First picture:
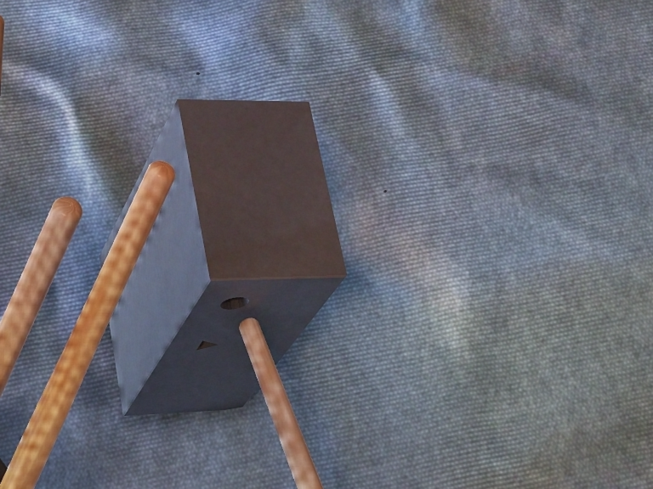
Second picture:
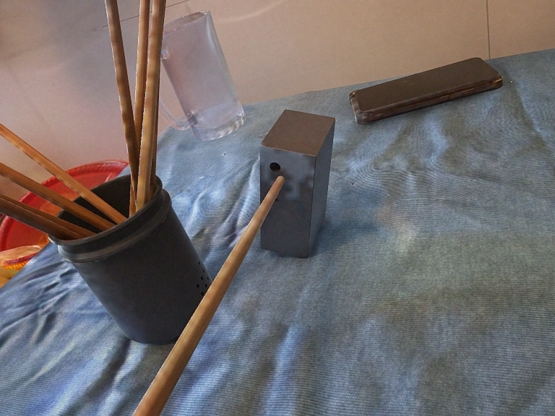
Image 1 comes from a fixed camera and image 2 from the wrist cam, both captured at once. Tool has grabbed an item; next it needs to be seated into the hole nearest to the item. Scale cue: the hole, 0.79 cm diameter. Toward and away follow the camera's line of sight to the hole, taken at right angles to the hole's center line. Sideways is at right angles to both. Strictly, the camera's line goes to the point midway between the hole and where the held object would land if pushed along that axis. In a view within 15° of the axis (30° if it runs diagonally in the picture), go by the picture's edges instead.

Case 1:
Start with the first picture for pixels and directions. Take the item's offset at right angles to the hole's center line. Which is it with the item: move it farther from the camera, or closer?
Move it closer to the camera, 9 mm.
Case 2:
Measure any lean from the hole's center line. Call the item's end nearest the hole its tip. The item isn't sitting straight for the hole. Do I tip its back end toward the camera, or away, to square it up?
Away
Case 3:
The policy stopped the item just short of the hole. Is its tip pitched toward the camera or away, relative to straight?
Its tip is pitched away from the camera.
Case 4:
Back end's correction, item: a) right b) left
b
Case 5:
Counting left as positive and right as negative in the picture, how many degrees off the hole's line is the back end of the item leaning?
-9°
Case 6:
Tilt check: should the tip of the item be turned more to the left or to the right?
right
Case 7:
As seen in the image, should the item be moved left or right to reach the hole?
Left
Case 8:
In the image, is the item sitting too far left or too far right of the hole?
Right
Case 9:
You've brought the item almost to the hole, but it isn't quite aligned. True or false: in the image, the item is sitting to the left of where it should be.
False
